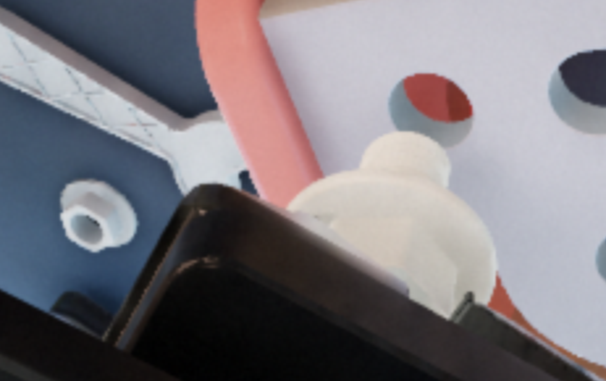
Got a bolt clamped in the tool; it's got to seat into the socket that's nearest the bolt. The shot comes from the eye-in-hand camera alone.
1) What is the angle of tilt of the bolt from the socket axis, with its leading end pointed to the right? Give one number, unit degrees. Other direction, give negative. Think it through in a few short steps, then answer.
Leading end at (410, 160)
20 mm back along its center line: (392, 237)
If it were straight, that would be at (373, 234)
The difference has a component of 18.3 px to the right
At about 6.64 px/mm, that's 18.3 / 6.64 = 2.8 mm
Its rear end leans asin(2.8 / 20) = 8° that way, so its leading end points to the left
Final answer: -8

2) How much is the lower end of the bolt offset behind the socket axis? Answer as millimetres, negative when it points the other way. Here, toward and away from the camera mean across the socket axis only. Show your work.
Leading end at (410, 160), socket at (430, 112)
Gap along the axis ≈ 18.3 mm
Pushed straight in, it lands at (439, 100)
Its miss has a component of 14.2 px toward the viewer
Scale that way ≈ 4.75 px/mm
Offset = 14.2 / 4.75 = 3.0 mm
Final answer: -3.0

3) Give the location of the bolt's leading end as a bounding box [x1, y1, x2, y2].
[371, 126, 449, 192]

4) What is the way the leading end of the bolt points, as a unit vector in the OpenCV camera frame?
[0.16, -0.67, 0.72]

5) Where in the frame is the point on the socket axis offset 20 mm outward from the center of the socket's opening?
(398, 177)

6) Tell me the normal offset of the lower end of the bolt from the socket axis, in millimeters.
3.0 mm
